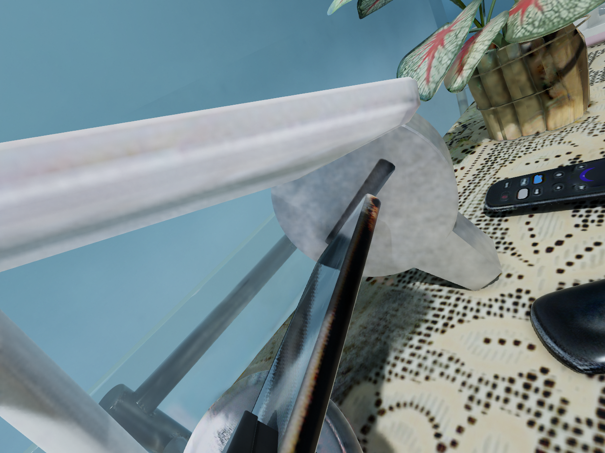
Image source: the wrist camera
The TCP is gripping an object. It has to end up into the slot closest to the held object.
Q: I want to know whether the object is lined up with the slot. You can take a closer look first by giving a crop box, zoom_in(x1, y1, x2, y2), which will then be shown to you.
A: zoom_in(170, 60, 530, 420)
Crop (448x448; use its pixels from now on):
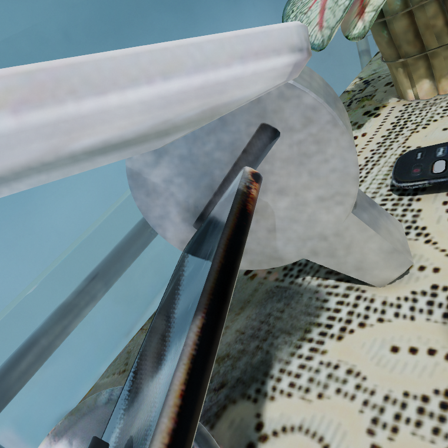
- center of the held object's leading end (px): (219, 213)
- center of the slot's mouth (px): (231, 185)
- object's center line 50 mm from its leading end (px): (194, 281)
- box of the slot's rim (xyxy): [195, 122, 276, 234]
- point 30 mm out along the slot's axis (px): (222, 216)
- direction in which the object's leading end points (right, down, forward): [0.33, -0.61, 0.72]
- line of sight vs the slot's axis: 32.4 deg
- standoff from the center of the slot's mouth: 13.9 mm
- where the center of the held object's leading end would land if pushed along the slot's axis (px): (224, 199)
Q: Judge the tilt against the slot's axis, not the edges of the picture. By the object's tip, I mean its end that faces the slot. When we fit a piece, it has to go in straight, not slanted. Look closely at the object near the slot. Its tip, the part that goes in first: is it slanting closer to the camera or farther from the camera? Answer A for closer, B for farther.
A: A
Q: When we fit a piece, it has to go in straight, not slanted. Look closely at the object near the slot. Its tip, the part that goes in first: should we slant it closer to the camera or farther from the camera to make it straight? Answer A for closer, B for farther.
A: B
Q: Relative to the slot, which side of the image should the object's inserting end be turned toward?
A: Left
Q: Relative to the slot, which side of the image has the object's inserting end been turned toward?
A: Right
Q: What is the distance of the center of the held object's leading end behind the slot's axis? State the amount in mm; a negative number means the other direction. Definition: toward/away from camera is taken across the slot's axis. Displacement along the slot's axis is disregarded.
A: +11.1
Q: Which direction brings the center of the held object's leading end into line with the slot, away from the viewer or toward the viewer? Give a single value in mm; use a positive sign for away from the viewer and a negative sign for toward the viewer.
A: -11.1
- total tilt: 4.6 deg
